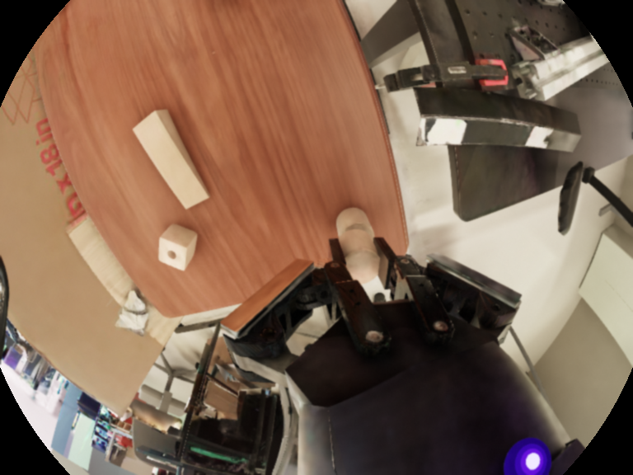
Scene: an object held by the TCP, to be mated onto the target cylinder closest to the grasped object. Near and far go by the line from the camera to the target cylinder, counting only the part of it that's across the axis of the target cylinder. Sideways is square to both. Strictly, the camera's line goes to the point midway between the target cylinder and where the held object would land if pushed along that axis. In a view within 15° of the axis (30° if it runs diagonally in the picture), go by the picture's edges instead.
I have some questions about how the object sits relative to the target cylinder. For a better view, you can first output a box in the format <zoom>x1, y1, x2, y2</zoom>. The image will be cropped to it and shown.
<zoom>290, 190, 390, 290</zoom>
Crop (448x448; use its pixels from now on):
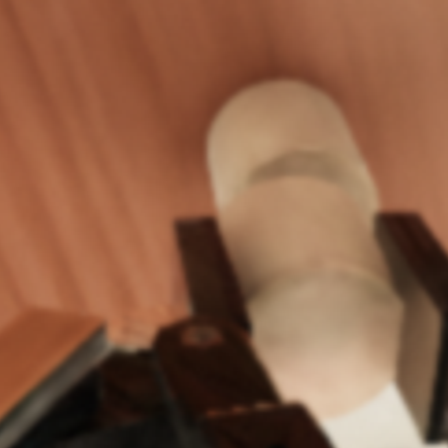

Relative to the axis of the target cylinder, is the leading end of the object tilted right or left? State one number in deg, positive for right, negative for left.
-1

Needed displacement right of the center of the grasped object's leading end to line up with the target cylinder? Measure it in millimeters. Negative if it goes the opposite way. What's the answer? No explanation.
+4.1

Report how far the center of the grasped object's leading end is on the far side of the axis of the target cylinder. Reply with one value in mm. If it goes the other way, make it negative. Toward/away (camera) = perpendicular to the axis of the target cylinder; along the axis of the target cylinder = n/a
-1.7

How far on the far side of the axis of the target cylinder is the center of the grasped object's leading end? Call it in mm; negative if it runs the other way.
-1.7

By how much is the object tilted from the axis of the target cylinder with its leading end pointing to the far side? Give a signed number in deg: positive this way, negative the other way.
+2

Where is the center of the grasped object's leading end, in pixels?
(287, 249)

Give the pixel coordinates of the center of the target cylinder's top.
(302, 220)

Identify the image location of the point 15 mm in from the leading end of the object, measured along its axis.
(303, 298)

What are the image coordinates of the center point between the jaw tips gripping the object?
(293, 267)

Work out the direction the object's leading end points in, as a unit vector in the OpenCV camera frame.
[-0.04, -0.48, 0.87]

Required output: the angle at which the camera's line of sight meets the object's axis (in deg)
33

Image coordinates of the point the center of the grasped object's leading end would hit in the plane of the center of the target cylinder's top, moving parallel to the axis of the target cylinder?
(277, 219)
